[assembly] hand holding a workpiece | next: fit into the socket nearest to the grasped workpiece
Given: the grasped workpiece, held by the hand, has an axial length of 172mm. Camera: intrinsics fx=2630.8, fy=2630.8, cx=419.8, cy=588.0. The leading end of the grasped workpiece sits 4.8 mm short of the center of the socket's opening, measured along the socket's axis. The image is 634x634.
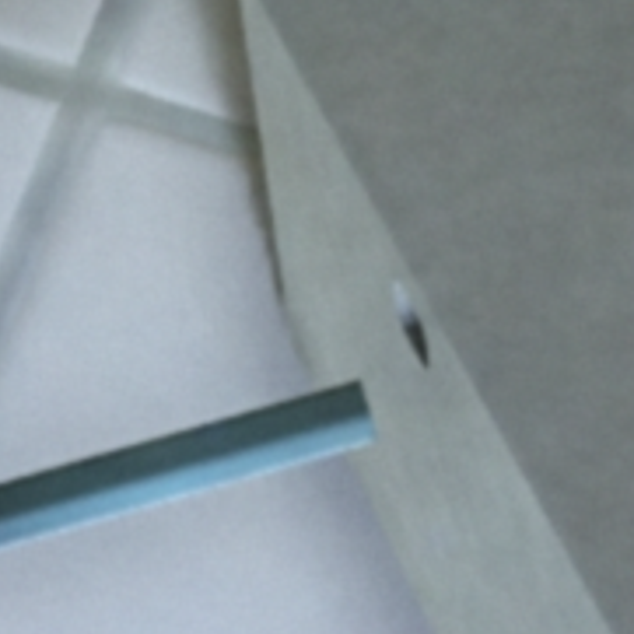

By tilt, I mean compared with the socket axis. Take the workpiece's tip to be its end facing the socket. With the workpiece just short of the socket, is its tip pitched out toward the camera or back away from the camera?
Out toward the camera

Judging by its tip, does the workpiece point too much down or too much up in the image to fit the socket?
down

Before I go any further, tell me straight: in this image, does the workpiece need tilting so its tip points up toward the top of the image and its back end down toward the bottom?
Yes

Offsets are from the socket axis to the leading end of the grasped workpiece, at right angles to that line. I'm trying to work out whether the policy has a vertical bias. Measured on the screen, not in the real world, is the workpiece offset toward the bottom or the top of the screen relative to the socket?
Bottom

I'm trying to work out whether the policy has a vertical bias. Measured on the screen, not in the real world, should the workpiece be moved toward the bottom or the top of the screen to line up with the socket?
Top

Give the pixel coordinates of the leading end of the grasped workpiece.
(368, 410)

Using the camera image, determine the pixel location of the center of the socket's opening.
(411, 324)

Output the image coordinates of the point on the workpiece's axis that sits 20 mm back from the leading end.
(78, 493)

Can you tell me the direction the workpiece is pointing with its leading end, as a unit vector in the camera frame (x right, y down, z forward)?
[0.96, -0.28, 0.03]

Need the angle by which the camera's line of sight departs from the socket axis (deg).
78 degrees

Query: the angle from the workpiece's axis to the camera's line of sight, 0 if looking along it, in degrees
88 degrees

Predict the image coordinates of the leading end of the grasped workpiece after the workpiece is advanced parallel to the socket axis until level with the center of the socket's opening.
(436, 388)
